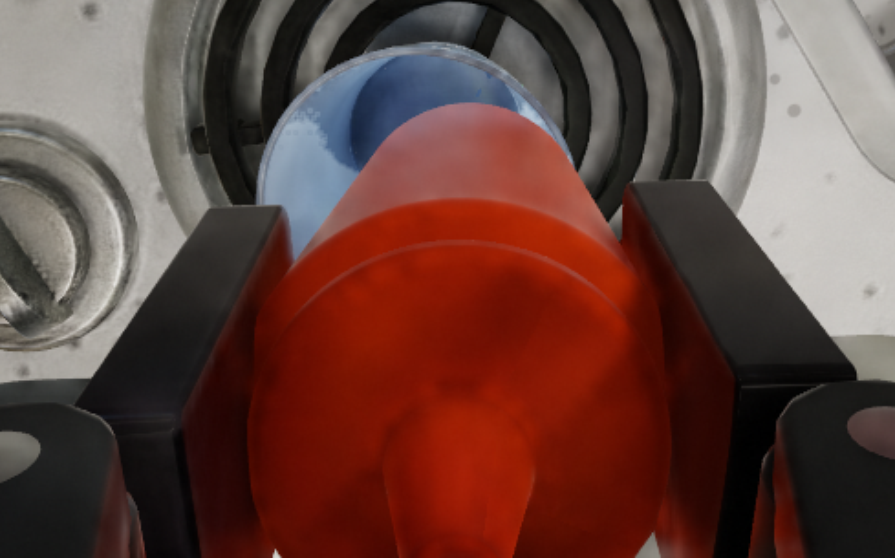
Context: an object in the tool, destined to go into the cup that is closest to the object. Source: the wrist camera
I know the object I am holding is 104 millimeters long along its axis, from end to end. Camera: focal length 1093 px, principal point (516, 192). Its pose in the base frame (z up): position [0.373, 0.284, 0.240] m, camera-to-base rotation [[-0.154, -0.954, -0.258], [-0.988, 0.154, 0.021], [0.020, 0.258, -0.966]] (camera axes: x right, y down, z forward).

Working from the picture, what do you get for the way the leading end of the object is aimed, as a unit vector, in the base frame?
[-0.09, 0.03, -1.00]
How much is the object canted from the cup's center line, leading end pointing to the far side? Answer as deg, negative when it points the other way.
5
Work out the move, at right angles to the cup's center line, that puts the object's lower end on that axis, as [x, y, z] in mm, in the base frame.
[1.5, 7.5, 0.0]
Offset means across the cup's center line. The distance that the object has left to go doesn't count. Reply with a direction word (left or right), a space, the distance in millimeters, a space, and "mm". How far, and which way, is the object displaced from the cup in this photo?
right 7.6 mm
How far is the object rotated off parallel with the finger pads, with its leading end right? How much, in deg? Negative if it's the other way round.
1
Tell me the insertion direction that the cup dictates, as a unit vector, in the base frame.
[0.00, 0.00, -1.00]
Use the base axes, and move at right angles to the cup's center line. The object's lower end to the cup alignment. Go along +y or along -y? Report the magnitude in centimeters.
+y, 0.75 cm
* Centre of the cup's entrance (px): (418, 208)
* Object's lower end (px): (470, 214)
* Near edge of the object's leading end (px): (488, 103)
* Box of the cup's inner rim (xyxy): [263, 55, 572, 352]
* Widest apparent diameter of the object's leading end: 225 px
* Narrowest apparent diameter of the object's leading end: 219 px
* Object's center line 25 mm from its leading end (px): (468, 252)
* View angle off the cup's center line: 16°
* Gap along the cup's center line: 0.18 cm
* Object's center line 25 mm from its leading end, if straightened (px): (466, 269)
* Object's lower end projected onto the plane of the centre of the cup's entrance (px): (470, 210)
